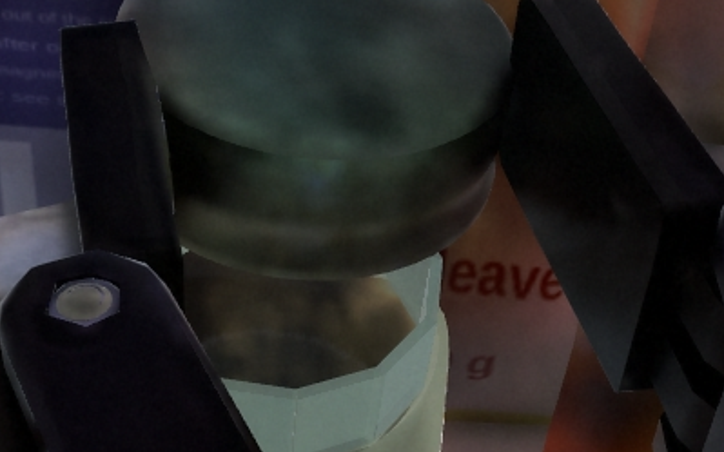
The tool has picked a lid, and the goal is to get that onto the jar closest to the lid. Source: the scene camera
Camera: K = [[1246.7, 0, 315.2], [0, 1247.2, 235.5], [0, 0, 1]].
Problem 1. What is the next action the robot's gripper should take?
Tilt the lid's back end 3 degrees toward the camera, pivoting on its bottom. Shift the lid 2.1 mm left and 9.3 mm toward the camera. Then push it straight on.
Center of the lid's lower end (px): (303, 147)
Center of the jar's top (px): (276, 265)
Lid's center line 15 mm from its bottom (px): (315, 36)
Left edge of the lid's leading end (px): (108, 129)
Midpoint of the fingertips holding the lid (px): (324, 90)
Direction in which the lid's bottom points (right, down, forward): [-0.09, 0.75, 0.65]
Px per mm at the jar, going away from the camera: 6.2
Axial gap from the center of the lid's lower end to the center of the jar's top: 10.3 mm
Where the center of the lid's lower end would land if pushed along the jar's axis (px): (298, 212)
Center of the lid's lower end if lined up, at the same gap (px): (281, 200)
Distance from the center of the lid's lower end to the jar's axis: 9.5 mm
